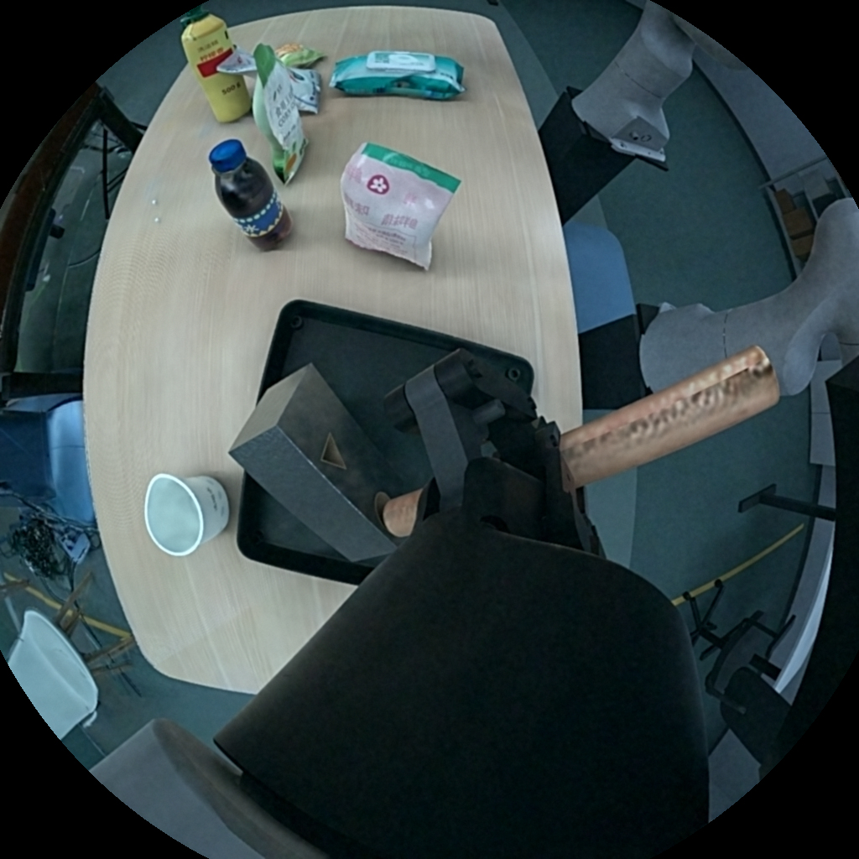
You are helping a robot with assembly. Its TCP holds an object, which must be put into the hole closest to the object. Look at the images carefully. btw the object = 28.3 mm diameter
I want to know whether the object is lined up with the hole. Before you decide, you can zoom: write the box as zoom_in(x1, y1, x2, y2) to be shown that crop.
zoom_in(350, 470, 450, 570)
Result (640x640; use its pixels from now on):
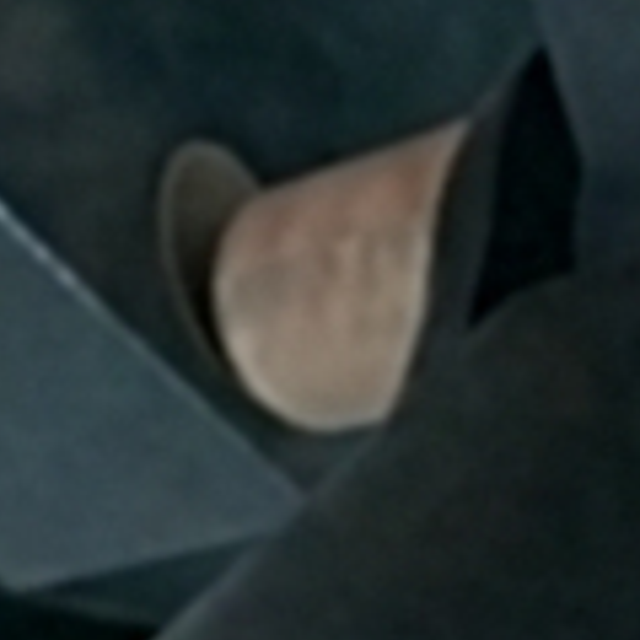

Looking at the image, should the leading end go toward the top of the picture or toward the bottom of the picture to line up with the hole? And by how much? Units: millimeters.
Up, 7.0 mm

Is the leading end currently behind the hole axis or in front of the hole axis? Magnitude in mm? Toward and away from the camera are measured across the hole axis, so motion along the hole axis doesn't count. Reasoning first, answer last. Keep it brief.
Leading end at [307, 309], hole at [234, 269]
Gap along the axis ≈ 15.1 mm
Pushed straight in, it lands at [195, 342]
Its miss has a component of 59.4 px toward the viewer
Scale that way ≈ 3.89 px/mm
Offset = 59.4 / 3.89 = 15.3 mm
Answer: In front, 15.3 mm

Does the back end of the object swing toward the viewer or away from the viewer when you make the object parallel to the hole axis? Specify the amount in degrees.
Away, 22°

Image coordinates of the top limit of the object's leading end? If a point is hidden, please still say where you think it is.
[269, 190]

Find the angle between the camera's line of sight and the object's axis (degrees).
43°

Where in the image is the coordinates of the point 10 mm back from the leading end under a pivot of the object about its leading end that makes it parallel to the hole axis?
[384, 285]

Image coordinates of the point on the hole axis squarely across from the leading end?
[341, 236]
